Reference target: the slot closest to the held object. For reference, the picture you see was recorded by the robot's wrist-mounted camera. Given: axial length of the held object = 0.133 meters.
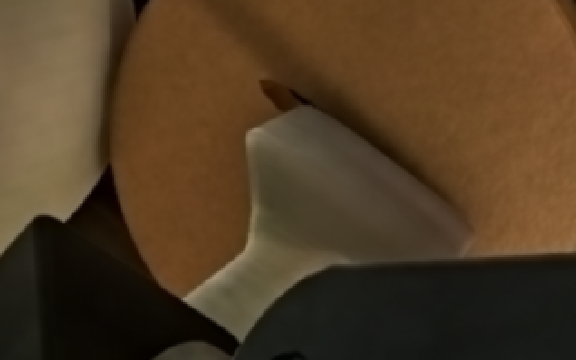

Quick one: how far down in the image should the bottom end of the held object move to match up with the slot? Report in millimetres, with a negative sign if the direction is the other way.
-3
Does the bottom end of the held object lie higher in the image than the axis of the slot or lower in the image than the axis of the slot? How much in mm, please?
Lower, 3 mm
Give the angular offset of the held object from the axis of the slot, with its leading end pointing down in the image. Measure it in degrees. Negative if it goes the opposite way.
-1
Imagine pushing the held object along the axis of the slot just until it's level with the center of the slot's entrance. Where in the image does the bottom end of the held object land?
[391, 168]
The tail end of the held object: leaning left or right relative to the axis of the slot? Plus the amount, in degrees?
Left, 1°
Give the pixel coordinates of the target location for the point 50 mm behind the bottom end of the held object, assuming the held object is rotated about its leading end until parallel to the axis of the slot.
[317, 233]
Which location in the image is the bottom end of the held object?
[388, 170]
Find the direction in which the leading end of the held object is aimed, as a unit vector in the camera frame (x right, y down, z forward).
[0.19, -0.21, 0.96]
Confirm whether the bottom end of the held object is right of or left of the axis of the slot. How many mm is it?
Right, 6 mm
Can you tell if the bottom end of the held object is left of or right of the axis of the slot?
Right
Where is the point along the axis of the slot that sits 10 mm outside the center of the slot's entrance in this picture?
[334, 156]
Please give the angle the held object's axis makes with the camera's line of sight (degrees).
14°
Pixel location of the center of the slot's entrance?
[348, 146]
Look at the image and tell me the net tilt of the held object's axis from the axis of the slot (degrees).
1°
